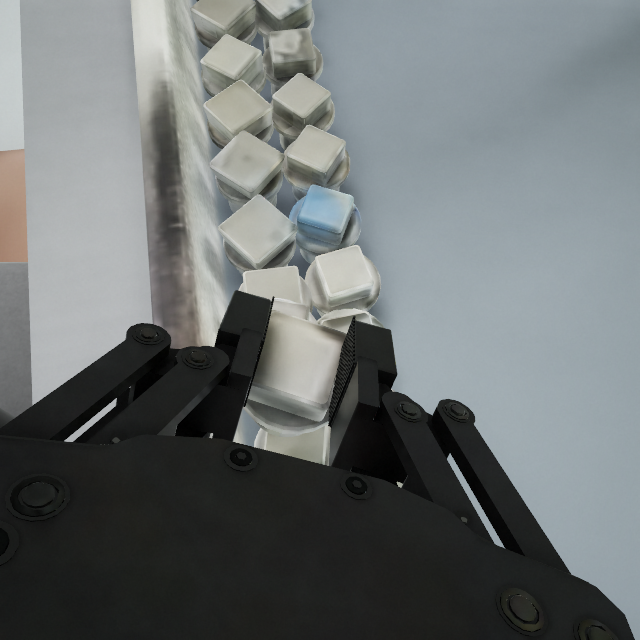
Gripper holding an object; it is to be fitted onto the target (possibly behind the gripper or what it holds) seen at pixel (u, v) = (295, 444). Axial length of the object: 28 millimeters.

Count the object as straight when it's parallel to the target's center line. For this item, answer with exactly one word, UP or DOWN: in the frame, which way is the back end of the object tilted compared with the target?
UP
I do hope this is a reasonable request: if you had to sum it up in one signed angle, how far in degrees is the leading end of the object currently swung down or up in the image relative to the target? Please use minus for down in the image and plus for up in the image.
-5°
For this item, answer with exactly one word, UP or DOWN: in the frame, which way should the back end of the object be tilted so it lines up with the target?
DOWN
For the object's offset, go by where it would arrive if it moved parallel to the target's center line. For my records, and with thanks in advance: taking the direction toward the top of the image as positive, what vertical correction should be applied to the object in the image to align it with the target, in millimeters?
-4.8 mm
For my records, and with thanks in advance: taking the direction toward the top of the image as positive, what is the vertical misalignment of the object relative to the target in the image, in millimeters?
+4.8 mm
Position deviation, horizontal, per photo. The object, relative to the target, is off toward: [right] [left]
Left
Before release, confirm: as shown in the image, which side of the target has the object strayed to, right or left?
Left
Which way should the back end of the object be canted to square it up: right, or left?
It should be canted left.
